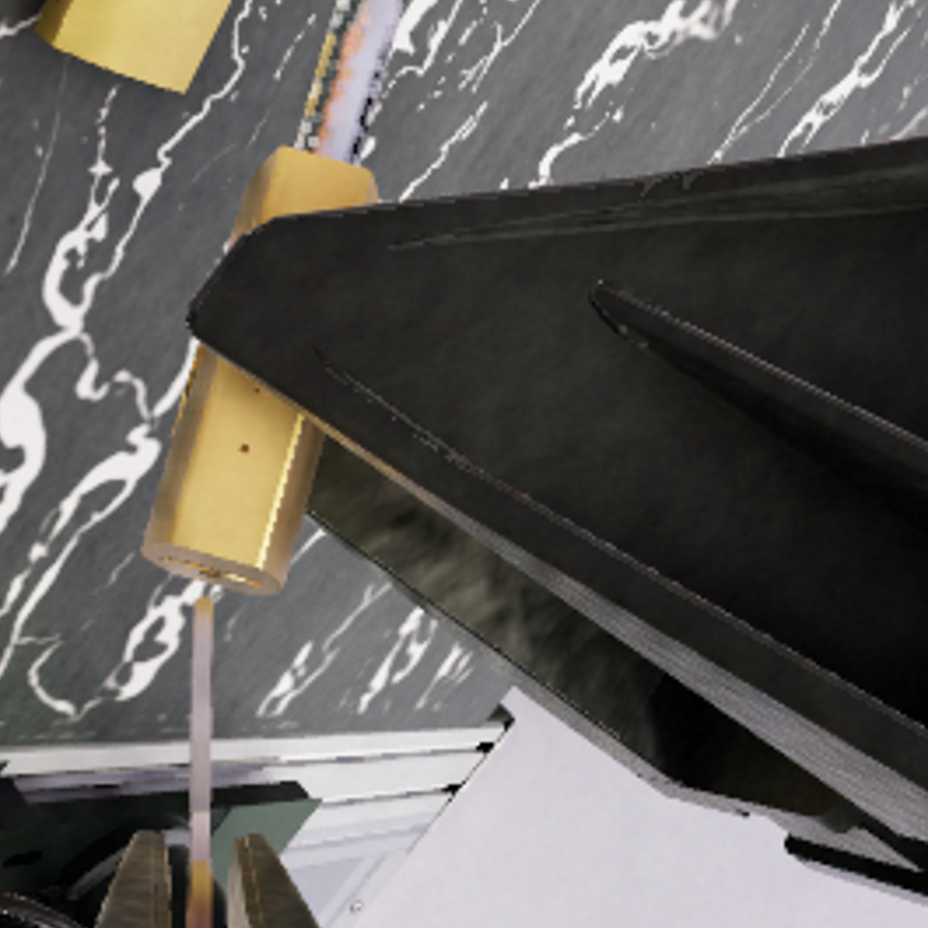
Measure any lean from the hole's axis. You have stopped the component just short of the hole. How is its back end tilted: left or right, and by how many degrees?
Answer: Right, 15°
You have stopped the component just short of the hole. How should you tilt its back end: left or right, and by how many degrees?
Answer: Left, 15°
